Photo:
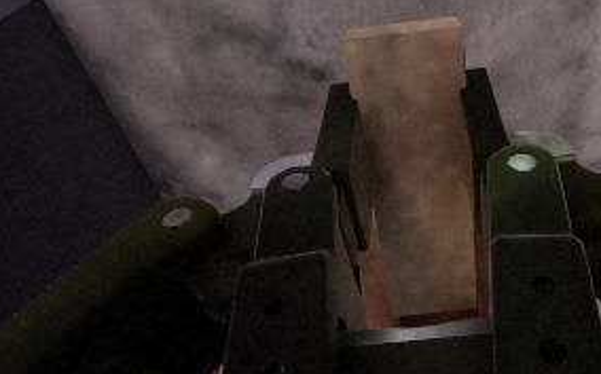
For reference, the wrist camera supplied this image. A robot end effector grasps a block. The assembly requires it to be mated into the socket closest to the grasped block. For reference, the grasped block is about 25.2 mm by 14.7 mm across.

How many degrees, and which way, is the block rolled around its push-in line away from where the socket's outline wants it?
4° counterclockwise.
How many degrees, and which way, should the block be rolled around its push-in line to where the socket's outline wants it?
4° clockwise.
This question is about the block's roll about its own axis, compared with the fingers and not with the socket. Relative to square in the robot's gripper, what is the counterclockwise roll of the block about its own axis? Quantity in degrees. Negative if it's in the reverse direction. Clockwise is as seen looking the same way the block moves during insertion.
+1
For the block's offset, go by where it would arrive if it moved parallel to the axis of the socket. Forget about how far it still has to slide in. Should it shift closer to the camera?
No
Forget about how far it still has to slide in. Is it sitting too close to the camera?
Yes
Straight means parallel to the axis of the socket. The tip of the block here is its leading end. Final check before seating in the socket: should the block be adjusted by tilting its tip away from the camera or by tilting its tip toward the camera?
It should be adjusted by tilting its tip 13° away from the camera.
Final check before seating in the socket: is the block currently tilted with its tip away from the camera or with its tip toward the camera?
It is tilted with its tip 13° toward the camera.
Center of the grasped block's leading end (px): x=434, y=298
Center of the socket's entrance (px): x=436, y=309
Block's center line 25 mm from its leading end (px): x=426, y=228
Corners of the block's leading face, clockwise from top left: x=394, y=287, x=472, y=279, x=477, y=309, x=393, y=317
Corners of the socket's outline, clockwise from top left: x=395, y=290, x=478, y=286, x=482, y=330, x=392, y=334
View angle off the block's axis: 51 degrees
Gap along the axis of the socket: 8.4 mm
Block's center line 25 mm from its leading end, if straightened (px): x=427, y=241
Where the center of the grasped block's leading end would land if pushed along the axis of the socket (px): x=436, y=314
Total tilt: 13 degrees
